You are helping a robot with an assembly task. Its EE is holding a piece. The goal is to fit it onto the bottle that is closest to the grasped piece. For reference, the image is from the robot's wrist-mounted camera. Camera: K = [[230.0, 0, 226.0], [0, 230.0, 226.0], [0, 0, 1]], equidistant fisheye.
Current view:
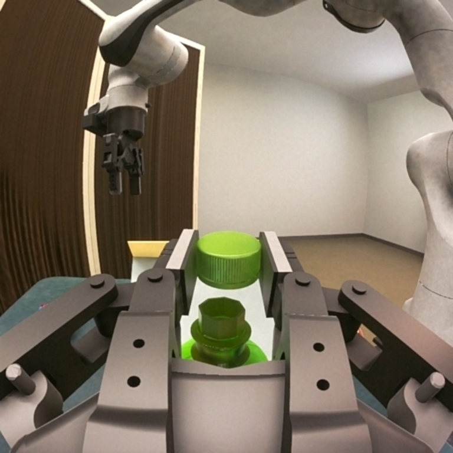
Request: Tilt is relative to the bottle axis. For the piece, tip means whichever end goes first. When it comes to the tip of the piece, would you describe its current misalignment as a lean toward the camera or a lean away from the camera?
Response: Away
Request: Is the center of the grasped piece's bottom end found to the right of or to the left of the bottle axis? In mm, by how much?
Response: Right, 2.6 mm
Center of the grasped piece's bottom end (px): (228,272)
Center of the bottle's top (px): (221,307)
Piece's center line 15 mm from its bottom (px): (228,243)
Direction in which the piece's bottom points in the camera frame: [-0.02, 0.94, 0.33]
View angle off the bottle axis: 59°
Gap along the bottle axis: 21.2 mm
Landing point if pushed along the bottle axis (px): (226,309)
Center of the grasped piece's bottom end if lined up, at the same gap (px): (222,270)
